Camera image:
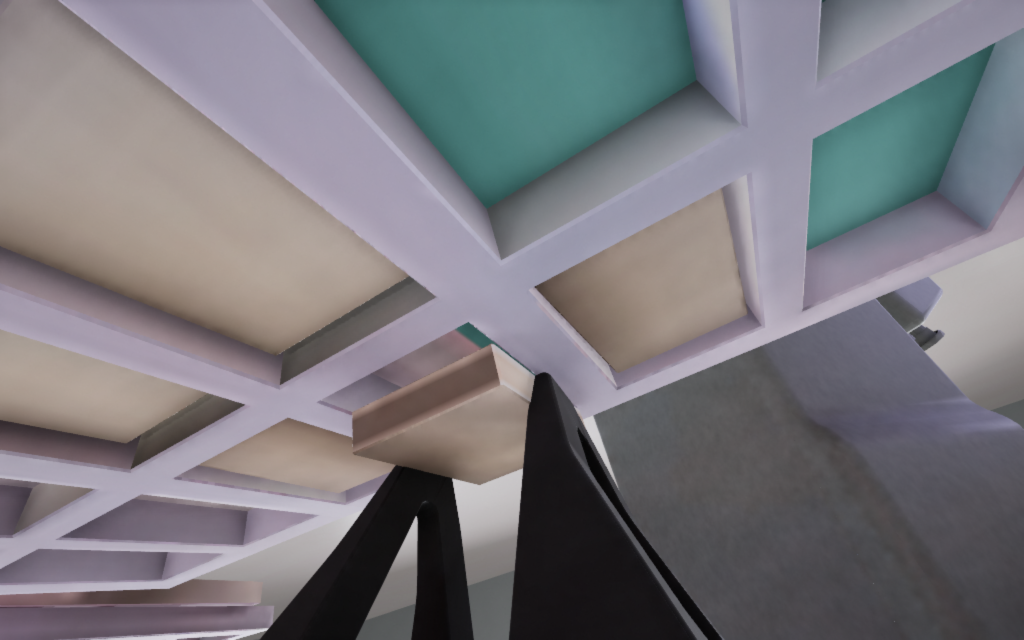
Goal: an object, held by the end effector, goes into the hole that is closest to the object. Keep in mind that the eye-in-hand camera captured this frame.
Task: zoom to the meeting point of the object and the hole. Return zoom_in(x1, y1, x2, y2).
zoom_in(200, 120, 680, 600)
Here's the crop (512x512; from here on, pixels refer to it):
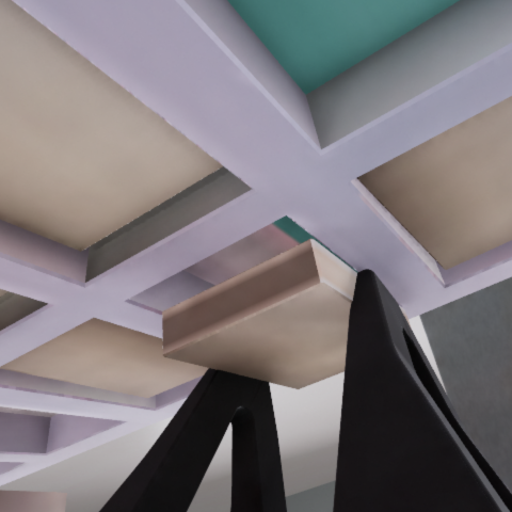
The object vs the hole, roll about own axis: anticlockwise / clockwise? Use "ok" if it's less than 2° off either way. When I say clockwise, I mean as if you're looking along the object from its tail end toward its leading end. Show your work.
Across its leading end, its midline runs from (237, 337) to (367, 279)
Matched to the hole, that would run from (238, 337) to (367, 279)
So it's rolled about 1° clockwise
Answer: ok
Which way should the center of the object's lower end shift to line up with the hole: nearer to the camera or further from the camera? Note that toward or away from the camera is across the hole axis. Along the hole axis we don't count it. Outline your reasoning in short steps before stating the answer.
Leading end at (299, 310), hole at (283, 303)
Gap along the axis ≈ 1.6 mm
Pushed straight in, it lands at (298, 304)
Its miss has a component of 3.9 px further from the camera
Scale that way ≈ 1.84 px/mm
Offset = 3.9 / 1.84 = 2.1 mm
Answer: nearer
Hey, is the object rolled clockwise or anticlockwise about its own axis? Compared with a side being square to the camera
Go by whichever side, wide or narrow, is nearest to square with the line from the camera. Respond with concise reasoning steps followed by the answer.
Across its leading end, its midline runs from (237, 337) to (367, 279)
Square to the camera, that would run from (222, 327) to (374, 293)
So it's rolled about 27° anticlockwise
Answer: anticlockwise
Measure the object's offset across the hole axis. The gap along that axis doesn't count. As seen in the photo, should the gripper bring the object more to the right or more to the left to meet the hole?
It should bring it more to the left.
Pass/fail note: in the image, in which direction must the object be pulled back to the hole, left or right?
Left
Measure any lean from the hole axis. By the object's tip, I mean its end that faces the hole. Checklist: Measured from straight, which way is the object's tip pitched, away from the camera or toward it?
The tip is pitched 2° toward the camera.
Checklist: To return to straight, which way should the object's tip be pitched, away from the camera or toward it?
The tip should be pitched 2° away from the camera.
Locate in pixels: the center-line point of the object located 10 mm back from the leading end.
(307, 349)
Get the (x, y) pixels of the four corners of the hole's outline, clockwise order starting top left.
(125, 301), (286, 215), (401, 304), (280, 356)
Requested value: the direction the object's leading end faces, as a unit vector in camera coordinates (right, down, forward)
[-0.22, -0.80, 0.56]
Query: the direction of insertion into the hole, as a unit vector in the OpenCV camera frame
[-0.21, -0.78, 0.58]
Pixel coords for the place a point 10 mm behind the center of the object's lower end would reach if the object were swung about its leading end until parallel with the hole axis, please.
(307, 349)
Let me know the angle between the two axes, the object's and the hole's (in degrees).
2°
